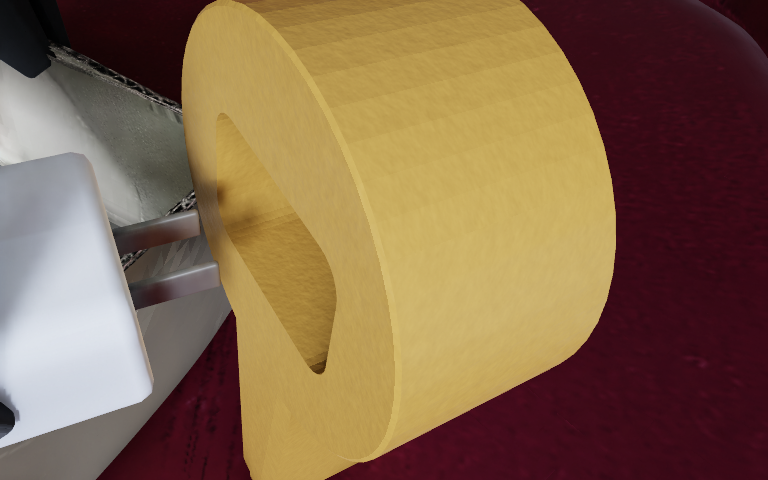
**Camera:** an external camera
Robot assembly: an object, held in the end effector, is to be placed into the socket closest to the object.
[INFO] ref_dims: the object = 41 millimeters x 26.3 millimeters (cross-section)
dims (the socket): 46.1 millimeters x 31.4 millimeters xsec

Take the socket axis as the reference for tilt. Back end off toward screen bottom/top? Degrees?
Toward screen top, 3°

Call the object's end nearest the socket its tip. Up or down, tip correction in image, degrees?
Up 3°

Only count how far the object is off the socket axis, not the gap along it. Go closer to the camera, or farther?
Closer.

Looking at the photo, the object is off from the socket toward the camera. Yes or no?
No

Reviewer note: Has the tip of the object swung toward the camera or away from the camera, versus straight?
The tip has swung 7° toward the camera.

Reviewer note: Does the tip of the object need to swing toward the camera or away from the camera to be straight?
The tip needs to swing 7° away from the camera.

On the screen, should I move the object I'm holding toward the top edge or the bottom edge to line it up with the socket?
bottom

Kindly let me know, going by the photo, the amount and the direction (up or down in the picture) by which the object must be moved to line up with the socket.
Down, 2.6 mm
